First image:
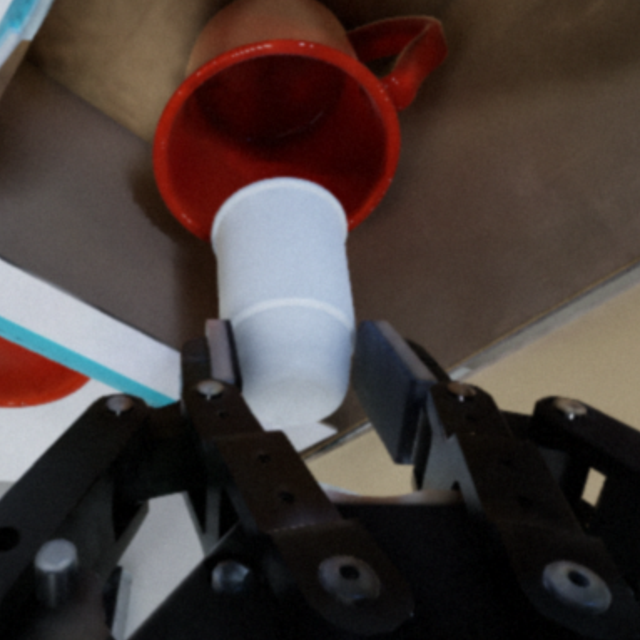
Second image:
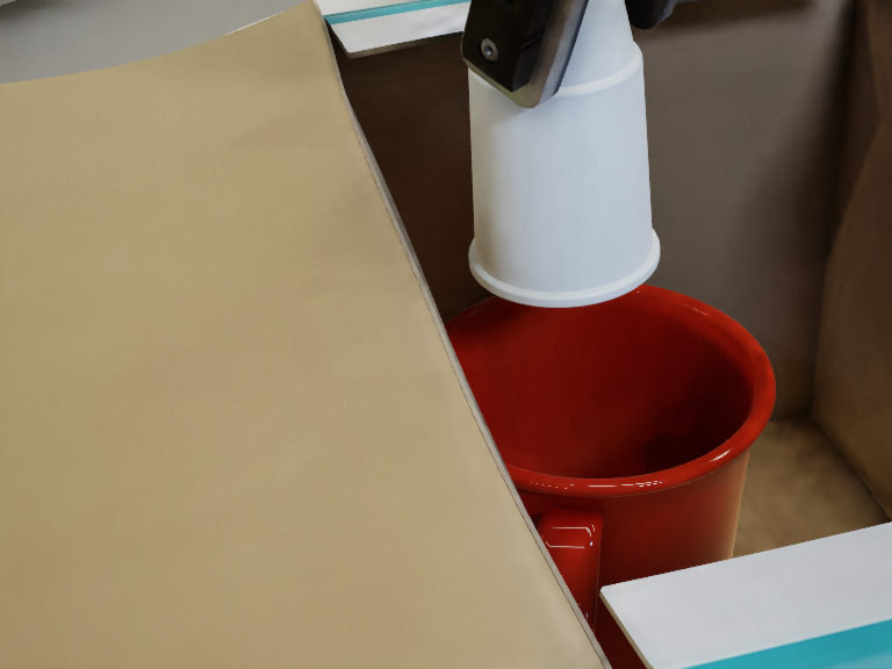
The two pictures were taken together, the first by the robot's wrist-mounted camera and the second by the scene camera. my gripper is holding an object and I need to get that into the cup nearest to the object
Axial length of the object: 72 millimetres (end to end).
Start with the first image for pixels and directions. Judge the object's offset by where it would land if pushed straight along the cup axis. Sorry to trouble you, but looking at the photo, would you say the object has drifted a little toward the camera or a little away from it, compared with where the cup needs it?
away

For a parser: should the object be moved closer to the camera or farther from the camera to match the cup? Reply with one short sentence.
It should be moved closer to the camera.

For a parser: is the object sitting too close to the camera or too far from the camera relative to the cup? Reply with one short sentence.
It is too far from the camera.

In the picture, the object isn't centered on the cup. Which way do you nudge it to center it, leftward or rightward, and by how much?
Leftward, 0.8 mm

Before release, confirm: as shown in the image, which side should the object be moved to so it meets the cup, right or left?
Left

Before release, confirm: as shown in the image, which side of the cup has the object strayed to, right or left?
Right

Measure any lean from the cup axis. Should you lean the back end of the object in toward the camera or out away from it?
toward
